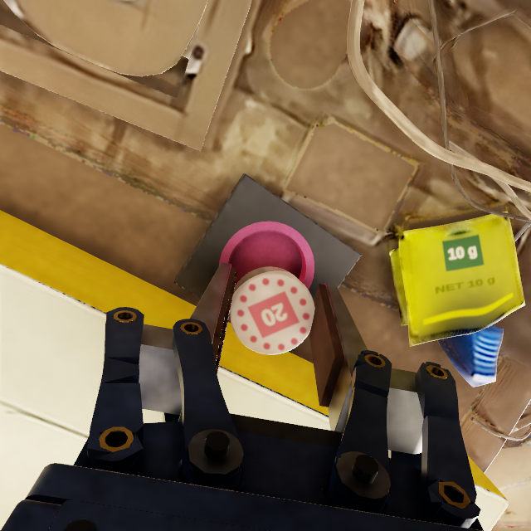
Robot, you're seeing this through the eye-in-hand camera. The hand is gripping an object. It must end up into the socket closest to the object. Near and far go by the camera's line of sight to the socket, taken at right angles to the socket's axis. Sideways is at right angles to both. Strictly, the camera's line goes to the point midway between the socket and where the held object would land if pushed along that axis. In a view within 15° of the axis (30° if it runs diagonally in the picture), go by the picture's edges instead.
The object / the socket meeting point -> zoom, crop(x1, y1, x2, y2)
crop(170, 190, 380, 400)
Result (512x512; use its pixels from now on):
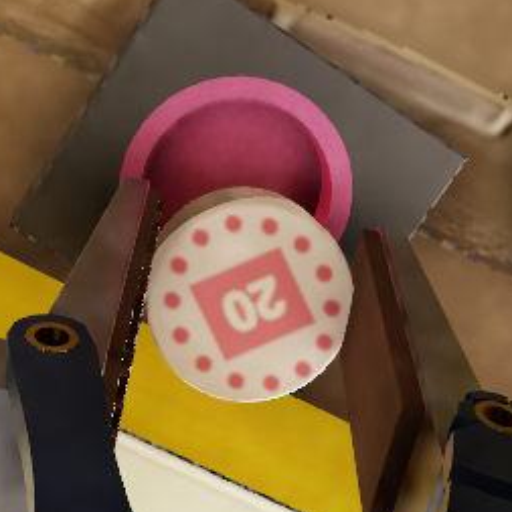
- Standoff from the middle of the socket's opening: 9 mm
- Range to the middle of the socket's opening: 19.1 cm
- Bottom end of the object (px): x=241, y=280
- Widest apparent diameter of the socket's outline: 193 px
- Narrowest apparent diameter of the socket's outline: 185 px
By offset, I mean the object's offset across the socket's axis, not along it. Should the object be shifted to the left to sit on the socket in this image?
No
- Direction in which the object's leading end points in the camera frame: [-0.11, -0.16, 0.98]
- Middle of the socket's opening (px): x=237, y=194
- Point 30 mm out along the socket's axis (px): x=260, y=237
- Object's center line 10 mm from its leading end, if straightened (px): x=248, y=298
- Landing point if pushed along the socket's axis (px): x=235, y=265
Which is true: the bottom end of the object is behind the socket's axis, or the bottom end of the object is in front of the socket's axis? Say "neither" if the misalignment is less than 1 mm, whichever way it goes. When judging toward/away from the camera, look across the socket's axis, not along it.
Behind
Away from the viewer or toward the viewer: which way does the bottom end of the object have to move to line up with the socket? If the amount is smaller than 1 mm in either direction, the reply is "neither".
Toward
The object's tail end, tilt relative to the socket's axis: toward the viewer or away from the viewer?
Toward
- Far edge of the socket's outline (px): x=275, y=277
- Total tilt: 3°
